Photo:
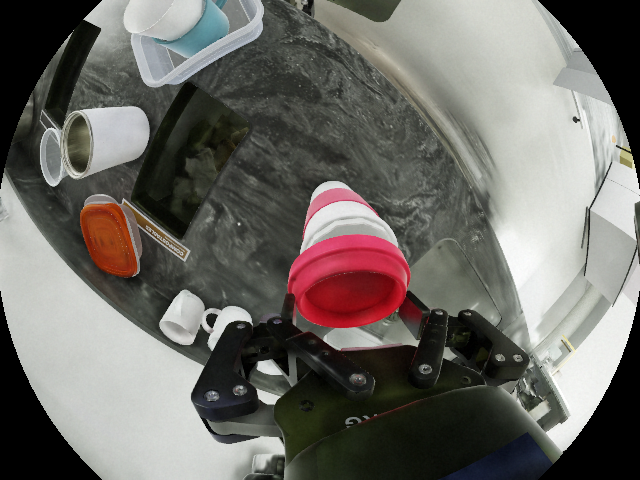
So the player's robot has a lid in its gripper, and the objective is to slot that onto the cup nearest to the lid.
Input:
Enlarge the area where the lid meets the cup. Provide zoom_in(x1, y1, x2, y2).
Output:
zoom_in(250, 180, 450, 380)
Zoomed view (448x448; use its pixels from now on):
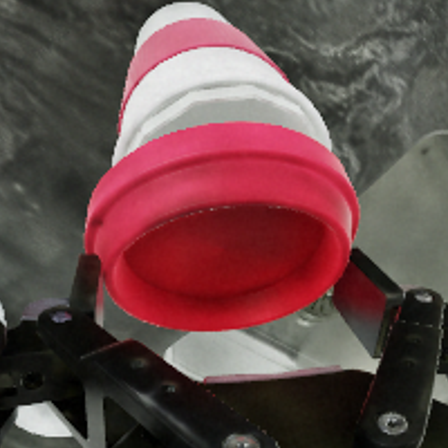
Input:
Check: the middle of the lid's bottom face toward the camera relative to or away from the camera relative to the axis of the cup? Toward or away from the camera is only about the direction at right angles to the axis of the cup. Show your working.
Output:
Leading end at (221, 221), cup at (229, 192)
Gap along the axis ≈ 21.7 mm
Pushed straight on, it lands at (212, 186)
Its miss has a component of 10.6 px toward the camera
Scale that way ≈ 2.14 px/mm
Offset = 10.6 / 2.14 = 5.0 mm
Final answer: Toward
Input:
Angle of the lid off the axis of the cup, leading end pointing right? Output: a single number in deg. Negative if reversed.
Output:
+5
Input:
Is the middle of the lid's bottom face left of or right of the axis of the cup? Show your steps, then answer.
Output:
Leading end at (221, 221), cup at (229, 192)
Gap along the axis ≈ 21.7 mm
Pushed straight on, it lands at (212, 186)
Its miss has a component of 14.7 px left
Scale that way ≈ 2.64 px/mm
Offset = 14.7 / 2.64 = 5.6 mm
Final answer: Left
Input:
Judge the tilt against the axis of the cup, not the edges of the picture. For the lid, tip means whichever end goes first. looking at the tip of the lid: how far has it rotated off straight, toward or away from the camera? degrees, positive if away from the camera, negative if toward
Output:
-13°
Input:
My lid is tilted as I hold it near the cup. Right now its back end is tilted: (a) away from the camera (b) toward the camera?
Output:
a
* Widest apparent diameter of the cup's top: 209 px
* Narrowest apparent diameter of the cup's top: 169 px
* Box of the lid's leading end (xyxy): [87, 121, 349, 288]
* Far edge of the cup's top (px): (247, 265)
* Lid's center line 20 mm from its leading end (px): (228, 271)
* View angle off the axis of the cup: 36°
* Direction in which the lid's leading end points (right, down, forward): [-0.03, -0.67, 0.74]
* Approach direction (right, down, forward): [-0.05, -0.47, 0.88]
